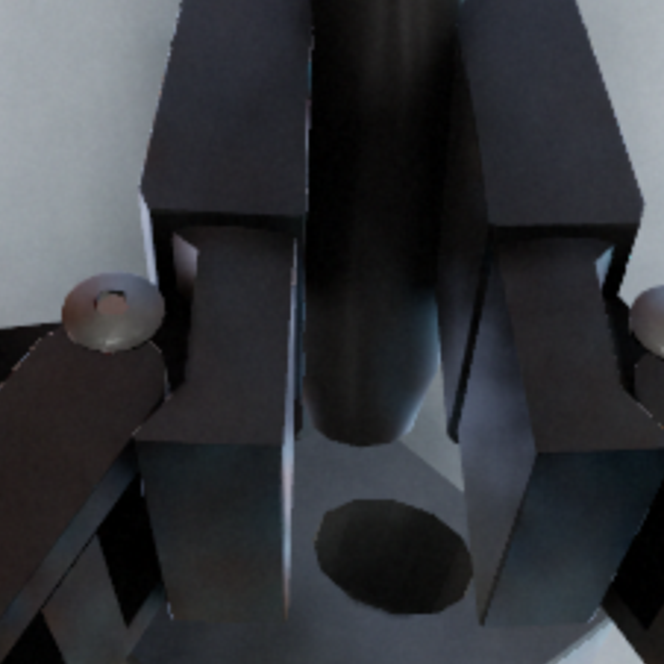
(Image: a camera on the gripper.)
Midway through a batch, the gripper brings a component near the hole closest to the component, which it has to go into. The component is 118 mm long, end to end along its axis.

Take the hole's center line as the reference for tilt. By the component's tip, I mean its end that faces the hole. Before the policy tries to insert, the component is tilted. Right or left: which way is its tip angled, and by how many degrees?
Right, 10 degrees

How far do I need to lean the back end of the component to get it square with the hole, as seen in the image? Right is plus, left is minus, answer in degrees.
10°

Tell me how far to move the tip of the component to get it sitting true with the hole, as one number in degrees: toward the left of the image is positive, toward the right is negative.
10°

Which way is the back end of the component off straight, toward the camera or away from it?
Toward the camera, by 7°.

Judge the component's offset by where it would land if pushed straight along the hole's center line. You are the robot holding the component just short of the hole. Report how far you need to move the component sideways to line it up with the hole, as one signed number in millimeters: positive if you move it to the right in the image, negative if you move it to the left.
+5.6 mm

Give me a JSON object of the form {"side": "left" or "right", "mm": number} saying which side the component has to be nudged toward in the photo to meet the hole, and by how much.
{"side": "right", "mm": 5.6}

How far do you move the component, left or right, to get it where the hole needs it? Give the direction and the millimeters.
5.6 mm right
